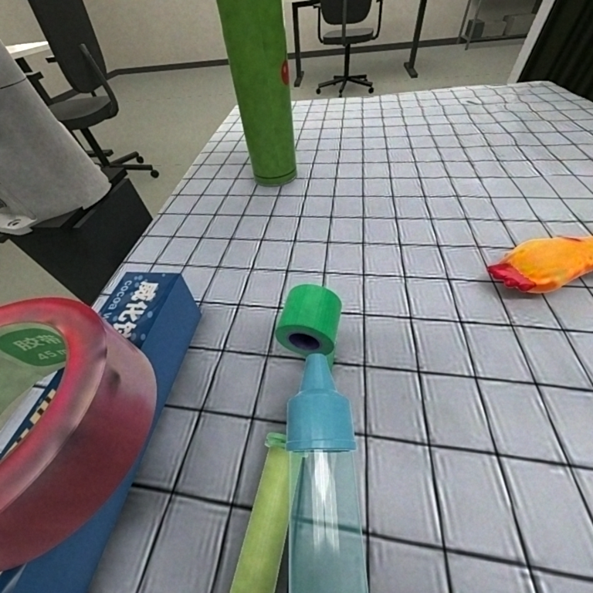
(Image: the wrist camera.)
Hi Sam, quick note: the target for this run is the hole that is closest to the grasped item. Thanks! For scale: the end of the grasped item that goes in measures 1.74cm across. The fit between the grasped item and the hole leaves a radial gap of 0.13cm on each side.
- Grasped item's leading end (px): [316, 356]
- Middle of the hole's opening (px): [304, 341]
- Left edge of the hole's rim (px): [288, 337]
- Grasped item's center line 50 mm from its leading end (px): [321, 456]
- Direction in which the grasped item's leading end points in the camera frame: [-0.01, -0.84, 0.54]
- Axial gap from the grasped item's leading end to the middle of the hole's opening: 10 mm
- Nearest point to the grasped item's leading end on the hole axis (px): [300, 356]
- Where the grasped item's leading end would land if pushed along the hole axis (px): [319, 341]
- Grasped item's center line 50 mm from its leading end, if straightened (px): [294, 452]
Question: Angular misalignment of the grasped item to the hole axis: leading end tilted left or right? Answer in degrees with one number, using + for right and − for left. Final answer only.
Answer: -15.0
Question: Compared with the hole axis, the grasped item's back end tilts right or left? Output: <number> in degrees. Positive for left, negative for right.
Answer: -15.0
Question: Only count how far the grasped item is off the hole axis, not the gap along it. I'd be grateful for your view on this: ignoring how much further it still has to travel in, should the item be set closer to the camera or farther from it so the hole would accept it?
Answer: farther
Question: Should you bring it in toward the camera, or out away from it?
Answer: Out away from it
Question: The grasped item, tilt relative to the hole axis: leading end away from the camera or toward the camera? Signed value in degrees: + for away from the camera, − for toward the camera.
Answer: -4.0
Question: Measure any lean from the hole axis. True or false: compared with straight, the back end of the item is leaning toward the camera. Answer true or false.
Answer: false
